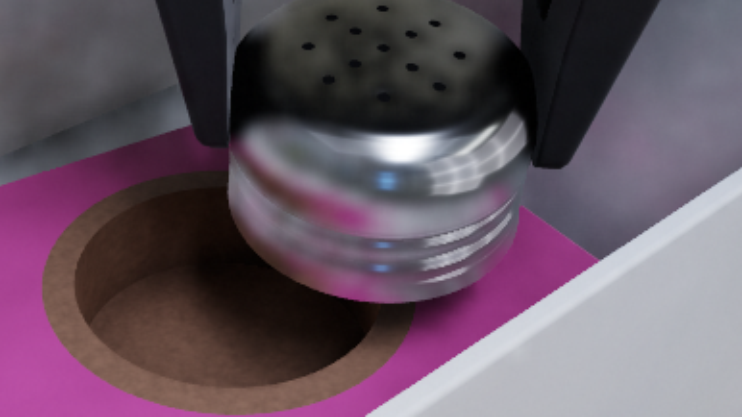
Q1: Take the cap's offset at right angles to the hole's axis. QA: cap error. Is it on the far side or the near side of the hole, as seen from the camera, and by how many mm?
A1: Far side, 2.5 mm
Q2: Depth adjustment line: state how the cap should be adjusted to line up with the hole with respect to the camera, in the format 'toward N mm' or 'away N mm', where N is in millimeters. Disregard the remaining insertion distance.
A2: toward 2.5 mm
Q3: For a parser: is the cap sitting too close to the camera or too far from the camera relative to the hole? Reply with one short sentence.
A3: It is too far from the camera.
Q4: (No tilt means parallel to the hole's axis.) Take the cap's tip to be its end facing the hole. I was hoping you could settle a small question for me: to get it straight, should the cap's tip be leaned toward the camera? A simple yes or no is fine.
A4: Yes
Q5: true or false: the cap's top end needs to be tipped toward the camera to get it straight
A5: false
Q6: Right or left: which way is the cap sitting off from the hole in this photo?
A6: right
